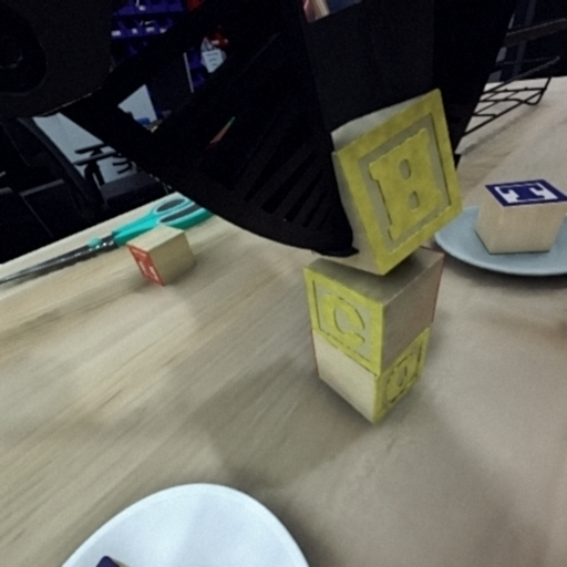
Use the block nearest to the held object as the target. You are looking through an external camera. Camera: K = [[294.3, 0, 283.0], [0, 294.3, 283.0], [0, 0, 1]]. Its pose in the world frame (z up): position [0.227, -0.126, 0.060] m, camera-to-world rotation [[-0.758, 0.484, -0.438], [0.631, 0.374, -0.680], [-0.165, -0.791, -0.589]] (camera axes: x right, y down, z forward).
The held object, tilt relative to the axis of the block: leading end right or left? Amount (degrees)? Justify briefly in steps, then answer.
Leading end at (379, 236)
20 mm back along its center line: (356, 168)
If it were straight, that would be at (382, 163)
The difference has a component of 25.7 px left
At about 4.2 px/mm, that's 25.7 / 4.2 = 6.1 mm
Its upper end leans asin(6.1 / 20) = 18° that way, so its leading end points right
So: Right, 18°
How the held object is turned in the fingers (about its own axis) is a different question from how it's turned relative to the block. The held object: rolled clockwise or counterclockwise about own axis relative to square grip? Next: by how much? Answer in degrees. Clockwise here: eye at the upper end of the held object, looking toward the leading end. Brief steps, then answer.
Across its leading end, its midline runs from (342, 264) to (414, 210)
Square in the fingers, that would run from (342, 264) to (414, 210)
So it's rolled about 0°
So: 0°
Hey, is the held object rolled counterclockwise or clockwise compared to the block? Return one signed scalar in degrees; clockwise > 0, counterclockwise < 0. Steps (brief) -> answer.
Across its leading end, its midline runs from (342, 264) to (414, 210)
Matched to the block, that would run from (347, 265) to (408, 210)
So it's rolled about 8° clockwise
So: 8
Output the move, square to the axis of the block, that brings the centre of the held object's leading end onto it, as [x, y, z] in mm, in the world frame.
[1.0, -1.8, 0.0]
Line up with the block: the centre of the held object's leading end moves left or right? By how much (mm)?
Left, 2.0 mm
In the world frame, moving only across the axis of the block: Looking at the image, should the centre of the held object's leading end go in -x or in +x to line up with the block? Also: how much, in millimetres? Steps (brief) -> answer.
Move right ≈ -2.0 mm, along [-0.58, 0.81, 0.00]
Move away from the camera ≈ 0.2 mm, along [-0.81, -0.58, 0.00]
x: -2.0 × -0.58 + 0.2 × -0.81 = 1.0 mm
So: +x, 1.0 mm
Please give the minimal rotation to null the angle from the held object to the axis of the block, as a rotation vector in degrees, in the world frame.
[-16, -8, 0]
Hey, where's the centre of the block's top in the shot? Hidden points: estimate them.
(372, 259)
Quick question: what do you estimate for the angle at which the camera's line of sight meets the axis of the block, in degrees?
57°
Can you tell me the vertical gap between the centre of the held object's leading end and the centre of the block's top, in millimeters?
8.1 mm
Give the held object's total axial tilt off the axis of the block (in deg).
18°
